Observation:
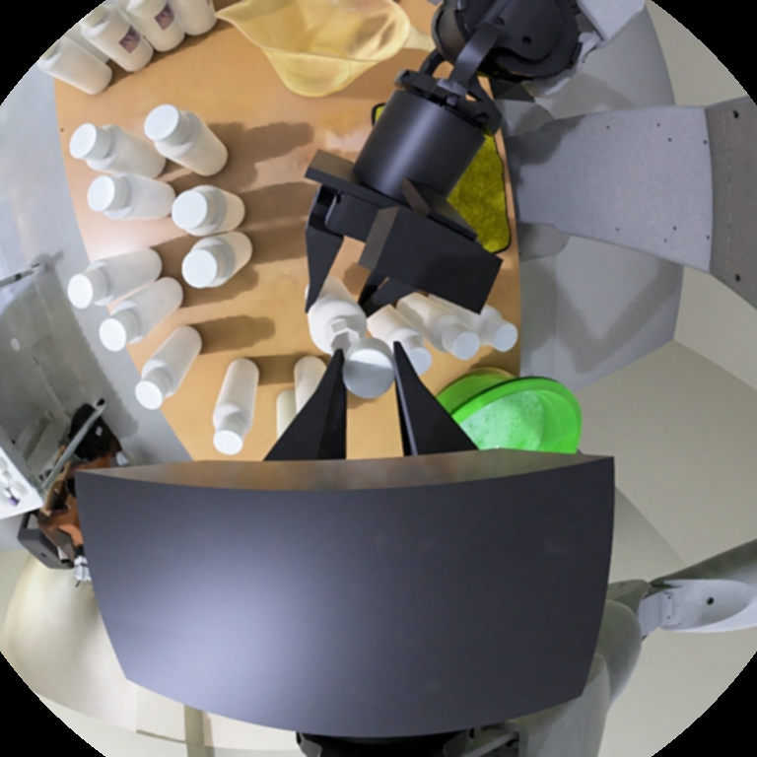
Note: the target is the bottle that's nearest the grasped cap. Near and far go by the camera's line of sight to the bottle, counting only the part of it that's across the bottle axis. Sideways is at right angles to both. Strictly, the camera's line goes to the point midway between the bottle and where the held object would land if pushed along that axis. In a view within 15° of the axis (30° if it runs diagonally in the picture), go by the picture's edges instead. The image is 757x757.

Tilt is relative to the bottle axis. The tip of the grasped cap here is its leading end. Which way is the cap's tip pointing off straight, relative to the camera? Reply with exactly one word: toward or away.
away

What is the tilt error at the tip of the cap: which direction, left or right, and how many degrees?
Right, 10.5°

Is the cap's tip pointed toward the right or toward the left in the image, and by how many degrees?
Toward the right, 10.5°

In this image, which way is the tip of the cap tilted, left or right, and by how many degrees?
Right, 10.5 degrees

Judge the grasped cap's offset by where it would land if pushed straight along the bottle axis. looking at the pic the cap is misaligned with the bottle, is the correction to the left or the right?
to the left

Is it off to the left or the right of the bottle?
right

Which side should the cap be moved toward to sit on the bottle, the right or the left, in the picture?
left

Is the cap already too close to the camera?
No

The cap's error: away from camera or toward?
Away from the camera.
